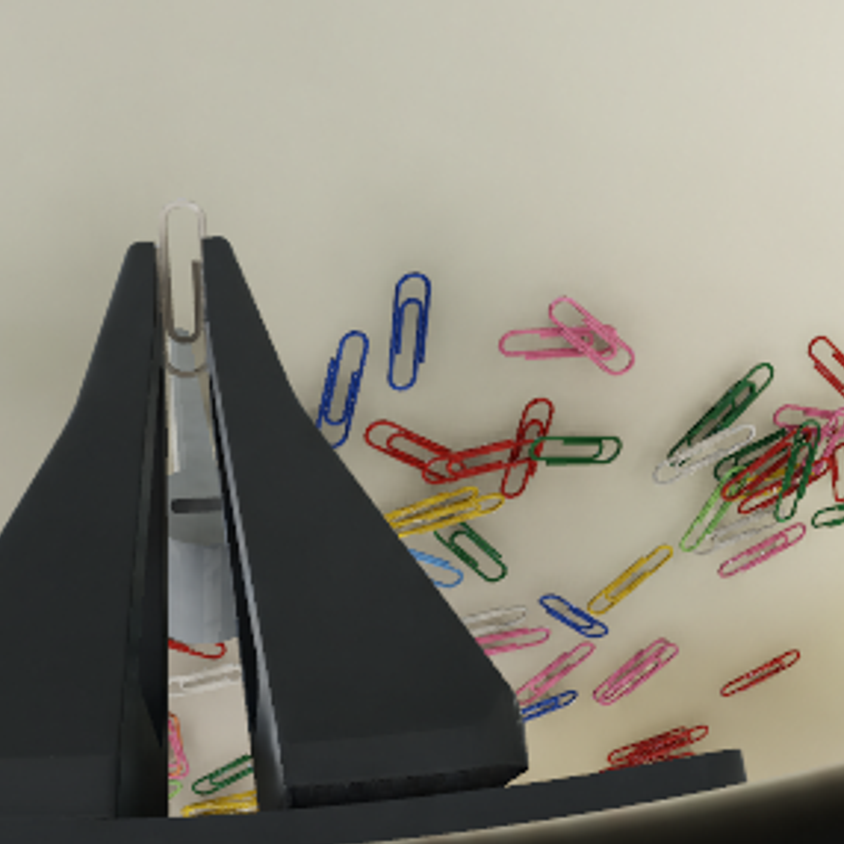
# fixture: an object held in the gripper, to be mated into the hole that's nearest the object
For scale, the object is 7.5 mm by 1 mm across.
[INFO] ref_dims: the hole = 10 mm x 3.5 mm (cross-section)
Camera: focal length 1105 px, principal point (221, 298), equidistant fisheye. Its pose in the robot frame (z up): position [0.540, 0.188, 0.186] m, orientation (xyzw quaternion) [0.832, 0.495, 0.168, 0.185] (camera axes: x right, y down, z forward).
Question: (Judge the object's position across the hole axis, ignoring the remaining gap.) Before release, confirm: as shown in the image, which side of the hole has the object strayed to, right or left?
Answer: Left
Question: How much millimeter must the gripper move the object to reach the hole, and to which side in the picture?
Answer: 2.1 mm to the right
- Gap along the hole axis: 2.32 cm
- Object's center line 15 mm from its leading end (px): (181, 283)
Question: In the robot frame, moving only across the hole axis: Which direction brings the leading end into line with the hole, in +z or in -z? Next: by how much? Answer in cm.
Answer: 0.01 cm -z
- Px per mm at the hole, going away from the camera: 4.1
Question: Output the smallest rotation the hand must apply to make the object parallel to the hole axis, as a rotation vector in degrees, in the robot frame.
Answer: [0, 1, -3]
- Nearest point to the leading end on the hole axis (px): (203, 377)
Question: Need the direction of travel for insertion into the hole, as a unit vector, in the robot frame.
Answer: [0.89, -0.47, 0.00]
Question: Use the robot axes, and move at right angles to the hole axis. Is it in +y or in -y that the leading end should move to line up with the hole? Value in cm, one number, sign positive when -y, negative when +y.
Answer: -0.19
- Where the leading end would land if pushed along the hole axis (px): (189, 506)
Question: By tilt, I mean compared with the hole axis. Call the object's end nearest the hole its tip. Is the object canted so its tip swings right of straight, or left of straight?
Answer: Right
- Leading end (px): (188, 378)
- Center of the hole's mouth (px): (202, 505)
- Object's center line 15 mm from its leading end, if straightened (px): (187, 283)
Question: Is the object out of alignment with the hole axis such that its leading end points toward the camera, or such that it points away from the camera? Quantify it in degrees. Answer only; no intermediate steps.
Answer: 0°
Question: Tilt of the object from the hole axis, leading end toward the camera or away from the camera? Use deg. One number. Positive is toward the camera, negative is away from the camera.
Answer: 0
